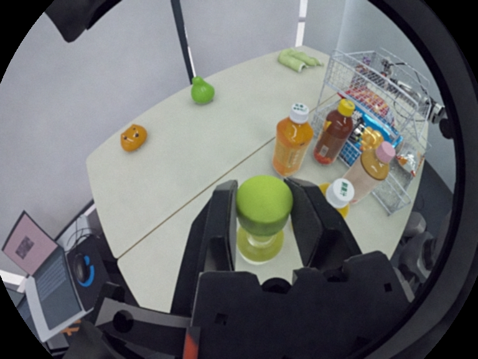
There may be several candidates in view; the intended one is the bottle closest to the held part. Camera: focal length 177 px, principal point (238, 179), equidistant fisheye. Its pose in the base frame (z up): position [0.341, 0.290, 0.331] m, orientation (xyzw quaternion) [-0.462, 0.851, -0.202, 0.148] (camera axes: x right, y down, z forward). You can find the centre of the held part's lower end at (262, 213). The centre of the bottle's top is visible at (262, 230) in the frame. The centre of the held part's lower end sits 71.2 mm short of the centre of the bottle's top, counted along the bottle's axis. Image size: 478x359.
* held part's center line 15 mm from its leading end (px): (264, 199)
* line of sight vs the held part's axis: 28°
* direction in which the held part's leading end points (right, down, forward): [0.06, 0.63, 0.77]
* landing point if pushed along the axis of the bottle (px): (258, 236)
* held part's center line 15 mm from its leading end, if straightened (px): (264, 204)

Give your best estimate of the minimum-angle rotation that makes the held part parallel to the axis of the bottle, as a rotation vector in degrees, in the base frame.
[-6, -9, 0]

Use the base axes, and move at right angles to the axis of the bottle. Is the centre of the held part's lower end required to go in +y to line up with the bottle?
no

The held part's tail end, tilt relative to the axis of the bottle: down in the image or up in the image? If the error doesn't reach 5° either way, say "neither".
up

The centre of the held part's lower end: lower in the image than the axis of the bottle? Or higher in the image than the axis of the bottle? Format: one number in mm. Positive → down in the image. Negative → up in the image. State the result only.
6
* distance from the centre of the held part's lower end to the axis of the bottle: 7 mm
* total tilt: 11°
